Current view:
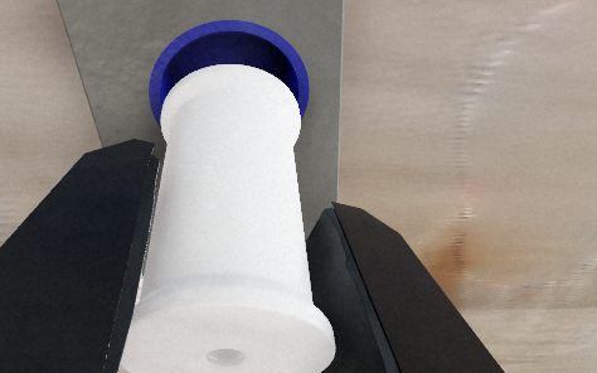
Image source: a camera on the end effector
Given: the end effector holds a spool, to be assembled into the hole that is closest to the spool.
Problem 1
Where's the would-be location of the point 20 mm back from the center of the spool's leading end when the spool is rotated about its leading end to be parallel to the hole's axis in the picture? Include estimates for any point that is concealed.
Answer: [234, 179]
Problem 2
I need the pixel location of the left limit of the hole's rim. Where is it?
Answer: [160, 101]
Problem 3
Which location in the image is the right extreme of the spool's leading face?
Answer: [299, 118]
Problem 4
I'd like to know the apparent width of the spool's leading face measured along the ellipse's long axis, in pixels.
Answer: 138
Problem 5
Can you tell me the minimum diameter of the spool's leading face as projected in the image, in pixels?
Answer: 104
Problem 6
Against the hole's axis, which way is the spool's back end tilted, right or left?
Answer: left
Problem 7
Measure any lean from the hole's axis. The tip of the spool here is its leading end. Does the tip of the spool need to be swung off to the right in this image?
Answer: No.
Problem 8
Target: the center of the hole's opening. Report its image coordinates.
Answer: [229, 97]
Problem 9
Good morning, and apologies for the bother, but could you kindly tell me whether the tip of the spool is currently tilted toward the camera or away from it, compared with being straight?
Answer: Toward
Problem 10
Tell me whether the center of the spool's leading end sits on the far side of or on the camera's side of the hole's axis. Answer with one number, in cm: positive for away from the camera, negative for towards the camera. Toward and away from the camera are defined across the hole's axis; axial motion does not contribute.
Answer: 0.40
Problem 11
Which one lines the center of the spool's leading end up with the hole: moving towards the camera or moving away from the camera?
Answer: towards
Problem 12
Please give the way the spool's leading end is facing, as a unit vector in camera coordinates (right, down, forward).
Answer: [0.00, -0.65, 0.76]
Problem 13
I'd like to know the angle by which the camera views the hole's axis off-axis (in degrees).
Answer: 29.1
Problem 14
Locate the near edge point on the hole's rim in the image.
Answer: [225, 31]
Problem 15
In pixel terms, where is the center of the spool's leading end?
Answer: [230, 120]
